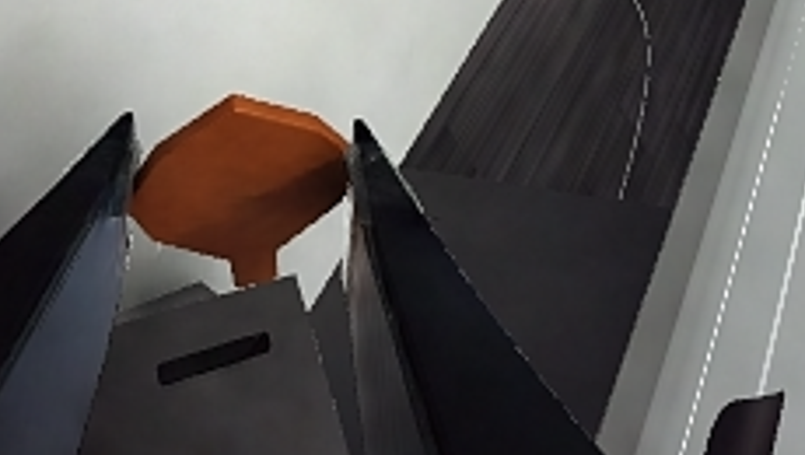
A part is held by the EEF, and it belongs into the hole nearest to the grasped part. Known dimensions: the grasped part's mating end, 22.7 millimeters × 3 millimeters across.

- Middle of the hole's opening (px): [215, 357]
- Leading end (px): [255, 275]
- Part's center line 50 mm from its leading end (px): [236, 133]
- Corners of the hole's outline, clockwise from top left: [155, 364], [267, 330], [272, 350], [159, 387]
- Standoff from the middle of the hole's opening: 29 mm
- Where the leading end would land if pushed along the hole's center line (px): [225, 324]
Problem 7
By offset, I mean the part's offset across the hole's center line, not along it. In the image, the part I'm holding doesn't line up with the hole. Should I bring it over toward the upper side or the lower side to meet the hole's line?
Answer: lower
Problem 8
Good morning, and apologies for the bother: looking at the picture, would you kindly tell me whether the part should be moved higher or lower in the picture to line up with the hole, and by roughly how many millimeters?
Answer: Lower, by 6 mm
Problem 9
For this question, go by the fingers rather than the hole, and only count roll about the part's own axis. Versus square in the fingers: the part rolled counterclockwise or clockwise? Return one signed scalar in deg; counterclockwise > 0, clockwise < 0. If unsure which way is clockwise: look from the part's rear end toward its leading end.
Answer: 12
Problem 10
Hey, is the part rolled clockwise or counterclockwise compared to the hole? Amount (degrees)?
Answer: Clockwise, 7°
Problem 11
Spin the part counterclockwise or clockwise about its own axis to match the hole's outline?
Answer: Counterclockwise
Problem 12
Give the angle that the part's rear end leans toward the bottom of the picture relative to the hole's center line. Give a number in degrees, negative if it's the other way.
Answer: -1
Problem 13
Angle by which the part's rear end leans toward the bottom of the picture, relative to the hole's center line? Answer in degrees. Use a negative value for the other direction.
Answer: -1
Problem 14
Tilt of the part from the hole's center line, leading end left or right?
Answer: Right
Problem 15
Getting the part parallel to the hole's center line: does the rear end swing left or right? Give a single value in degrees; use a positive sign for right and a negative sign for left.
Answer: 15
